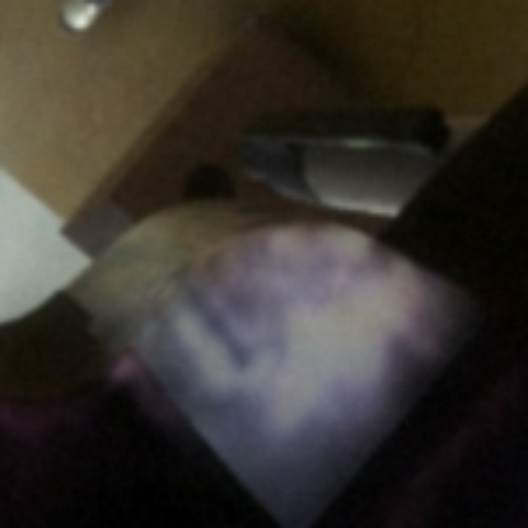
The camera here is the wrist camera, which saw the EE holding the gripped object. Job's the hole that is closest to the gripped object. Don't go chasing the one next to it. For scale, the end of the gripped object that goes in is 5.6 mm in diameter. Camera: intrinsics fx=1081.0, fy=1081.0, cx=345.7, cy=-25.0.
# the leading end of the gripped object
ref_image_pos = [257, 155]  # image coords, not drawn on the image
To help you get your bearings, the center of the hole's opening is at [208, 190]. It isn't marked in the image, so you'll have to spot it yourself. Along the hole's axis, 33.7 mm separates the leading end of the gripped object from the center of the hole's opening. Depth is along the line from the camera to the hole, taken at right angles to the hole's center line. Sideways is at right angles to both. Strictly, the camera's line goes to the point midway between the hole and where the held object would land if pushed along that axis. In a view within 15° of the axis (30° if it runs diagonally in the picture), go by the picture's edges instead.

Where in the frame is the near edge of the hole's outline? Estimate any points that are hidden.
[186, 202]
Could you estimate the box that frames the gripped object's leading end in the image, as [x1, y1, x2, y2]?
[236, 133, 276, 177]
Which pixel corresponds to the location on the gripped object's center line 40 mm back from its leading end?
[420, 167]
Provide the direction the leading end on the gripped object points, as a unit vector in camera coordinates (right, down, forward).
[-0.46, 0.12, 0.88]
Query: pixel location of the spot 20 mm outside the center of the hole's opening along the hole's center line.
[259, 161]
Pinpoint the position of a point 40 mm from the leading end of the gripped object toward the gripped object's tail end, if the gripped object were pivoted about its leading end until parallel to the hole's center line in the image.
[419, 61]
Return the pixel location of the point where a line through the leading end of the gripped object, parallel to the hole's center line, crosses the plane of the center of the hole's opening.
[169, 205]
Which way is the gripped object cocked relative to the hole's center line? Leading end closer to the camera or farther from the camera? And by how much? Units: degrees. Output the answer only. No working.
Farther, 7.5°
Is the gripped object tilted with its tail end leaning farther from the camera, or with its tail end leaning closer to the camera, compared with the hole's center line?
Closer
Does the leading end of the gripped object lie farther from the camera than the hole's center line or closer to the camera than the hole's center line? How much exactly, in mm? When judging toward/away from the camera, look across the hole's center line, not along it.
Closer, 6.8 mm
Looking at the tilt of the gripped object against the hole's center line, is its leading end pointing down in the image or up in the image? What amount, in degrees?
Up, 12.5°
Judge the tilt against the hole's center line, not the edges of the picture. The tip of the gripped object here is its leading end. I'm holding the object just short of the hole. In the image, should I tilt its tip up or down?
Down
